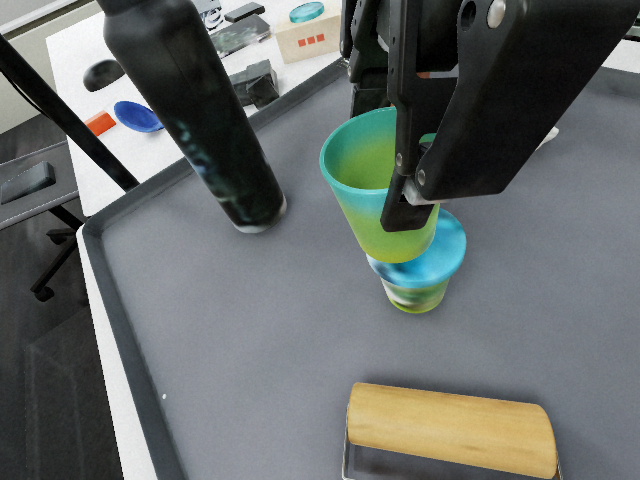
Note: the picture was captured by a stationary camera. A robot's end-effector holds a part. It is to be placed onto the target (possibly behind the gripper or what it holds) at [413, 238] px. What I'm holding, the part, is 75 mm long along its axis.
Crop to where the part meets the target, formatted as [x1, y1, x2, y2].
[280, 120, 520, 360]
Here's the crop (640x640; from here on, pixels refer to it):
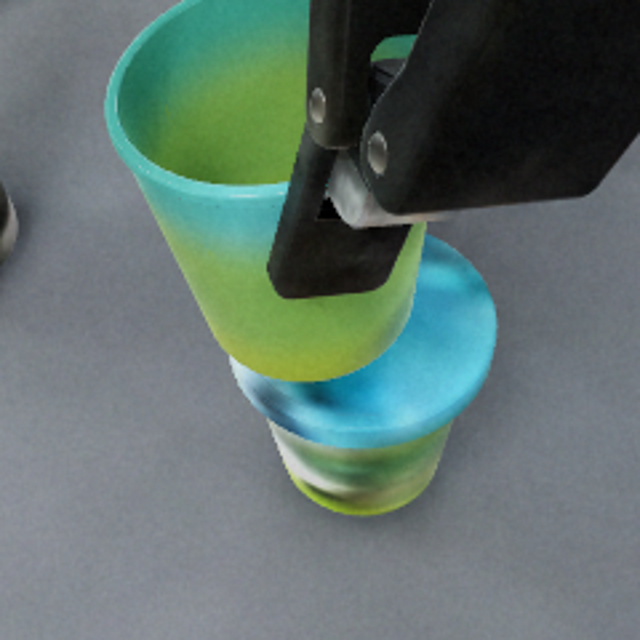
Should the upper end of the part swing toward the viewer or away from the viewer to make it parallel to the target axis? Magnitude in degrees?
away, 0.9°
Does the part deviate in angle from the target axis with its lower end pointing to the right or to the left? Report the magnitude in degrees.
right, 2.0°
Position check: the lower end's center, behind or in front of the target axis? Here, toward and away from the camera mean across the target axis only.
in front
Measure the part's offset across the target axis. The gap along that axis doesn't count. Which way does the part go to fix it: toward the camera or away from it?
Away from the camera, 8 mm.
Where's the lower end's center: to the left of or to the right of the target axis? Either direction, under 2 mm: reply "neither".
left
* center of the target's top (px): (355, 315)
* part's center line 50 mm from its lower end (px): (285, 161)
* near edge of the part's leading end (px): (310, 385)
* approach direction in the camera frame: [0.24, 0.59, 0.77]
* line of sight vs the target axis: 36.5°
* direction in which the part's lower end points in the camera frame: [0.27, 0.57, 0.77]
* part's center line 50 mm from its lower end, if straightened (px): (294, 158)
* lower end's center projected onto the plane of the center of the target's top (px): (311, 340)
